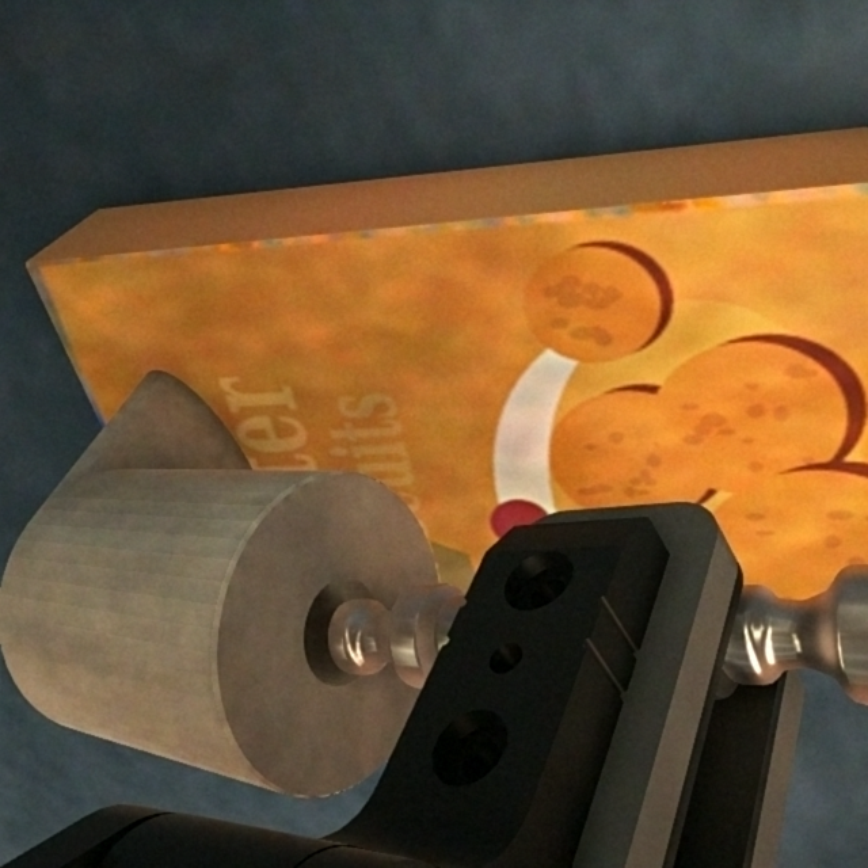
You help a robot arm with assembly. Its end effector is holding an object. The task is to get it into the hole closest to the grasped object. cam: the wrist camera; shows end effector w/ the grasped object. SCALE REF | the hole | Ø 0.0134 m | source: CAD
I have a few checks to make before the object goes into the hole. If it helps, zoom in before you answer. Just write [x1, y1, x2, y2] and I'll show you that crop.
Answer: [280, 510, 510, 740]
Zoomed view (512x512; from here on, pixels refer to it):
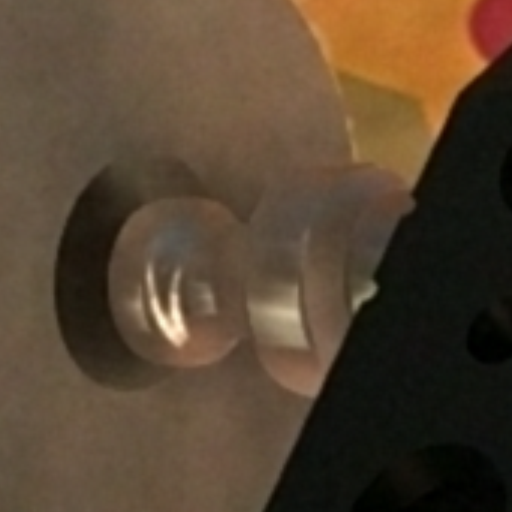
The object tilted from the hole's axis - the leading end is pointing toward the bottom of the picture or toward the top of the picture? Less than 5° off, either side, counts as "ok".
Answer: Down
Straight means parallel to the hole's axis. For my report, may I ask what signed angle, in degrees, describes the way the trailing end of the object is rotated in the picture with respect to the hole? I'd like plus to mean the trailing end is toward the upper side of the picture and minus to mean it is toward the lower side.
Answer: +6°
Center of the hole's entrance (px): (140, 269)
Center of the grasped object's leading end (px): (149, 281)
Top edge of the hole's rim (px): (160, 150)
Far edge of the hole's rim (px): (219, 281)
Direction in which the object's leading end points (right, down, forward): [-0.78, 0.13, 0.61]
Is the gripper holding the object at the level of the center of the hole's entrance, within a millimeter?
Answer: Yes
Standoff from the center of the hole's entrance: 0.6 mm
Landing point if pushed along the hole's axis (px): (141, 280)
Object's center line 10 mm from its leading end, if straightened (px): (285, 301)
